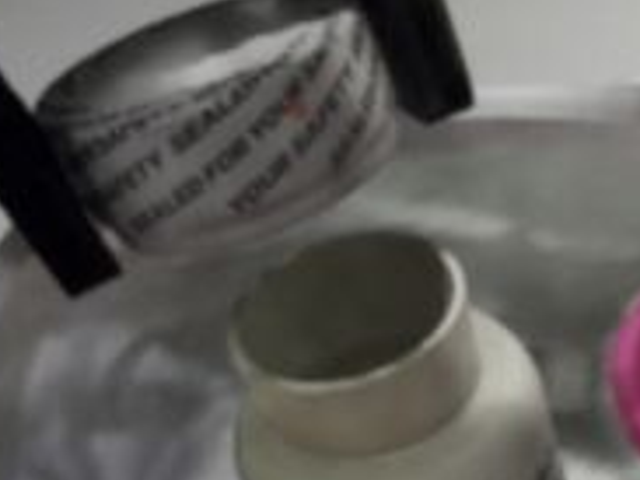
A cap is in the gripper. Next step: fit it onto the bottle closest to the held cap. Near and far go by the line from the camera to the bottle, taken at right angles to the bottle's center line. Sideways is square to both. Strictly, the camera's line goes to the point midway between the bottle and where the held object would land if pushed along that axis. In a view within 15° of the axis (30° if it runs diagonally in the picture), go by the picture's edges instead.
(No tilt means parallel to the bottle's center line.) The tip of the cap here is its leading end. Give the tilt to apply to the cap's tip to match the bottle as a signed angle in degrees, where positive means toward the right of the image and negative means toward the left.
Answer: -3.4°
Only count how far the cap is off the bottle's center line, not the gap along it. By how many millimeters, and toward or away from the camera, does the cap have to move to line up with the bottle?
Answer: 5.4 mm toward the camera.
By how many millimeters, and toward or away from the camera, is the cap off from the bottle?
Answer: 5.4 mm away from the camera.
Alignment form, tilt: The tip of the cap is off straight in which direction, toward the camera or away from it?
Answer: The tip is off straight by 9.0° toward the camera.
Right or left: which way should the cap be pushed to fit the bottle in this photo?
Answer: It should be pushed to the right.
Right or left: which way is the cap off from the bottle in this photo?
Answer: It's off to the left.
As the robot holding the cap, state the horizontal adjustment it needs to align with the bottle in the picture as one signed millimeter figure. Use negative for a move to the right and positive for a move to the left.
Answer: -4.0 mm
